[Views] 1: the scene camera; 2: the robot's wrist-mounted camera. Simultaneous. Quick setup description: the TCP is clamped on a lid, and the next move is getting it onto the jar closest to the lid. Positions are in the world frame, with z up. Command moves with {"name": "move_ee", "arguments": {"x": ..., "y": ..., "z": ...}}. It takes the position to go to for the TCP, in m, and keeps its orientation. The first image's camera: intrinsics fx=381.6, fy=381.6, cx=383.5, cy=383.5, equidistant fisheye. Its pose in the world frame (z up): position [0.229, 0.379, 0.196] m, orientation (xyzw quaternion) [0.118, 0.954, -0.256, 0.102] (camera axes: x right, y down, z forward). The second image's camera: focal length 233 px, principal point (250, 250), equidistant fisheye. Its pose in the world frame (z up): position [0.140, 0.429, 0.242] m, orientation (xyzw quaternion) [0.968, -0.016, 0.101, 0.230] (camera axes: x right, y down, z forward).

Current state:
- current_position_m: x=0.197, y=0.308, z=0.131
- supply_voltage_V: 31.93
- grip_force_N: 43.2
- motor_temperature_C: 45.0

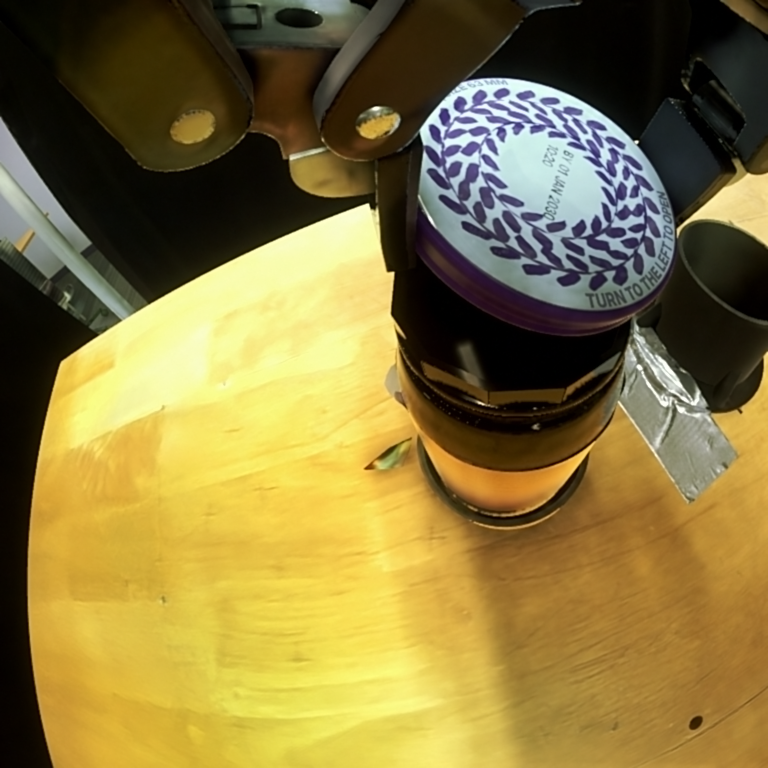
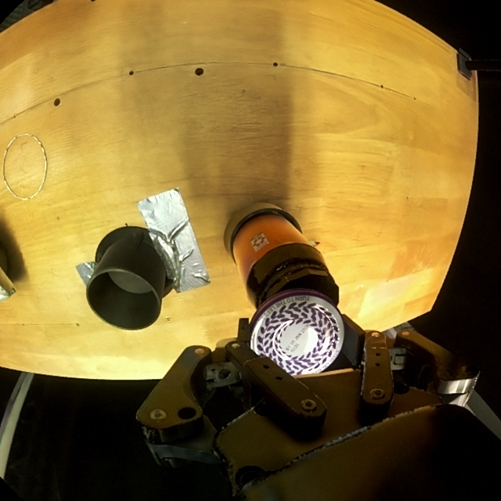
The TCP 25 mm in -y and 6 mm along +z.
{"name": "move_ee", "arguments": {"x": 0.197, "y": 0.283, "z": 0.137}}

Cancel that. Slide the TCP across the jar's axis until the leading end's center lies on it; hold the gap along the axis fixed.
{"name": "move_ee", "arguments": {"x": 0.208, "y": 0.316, "z": 0.131}}

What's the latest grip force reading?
43.2 N
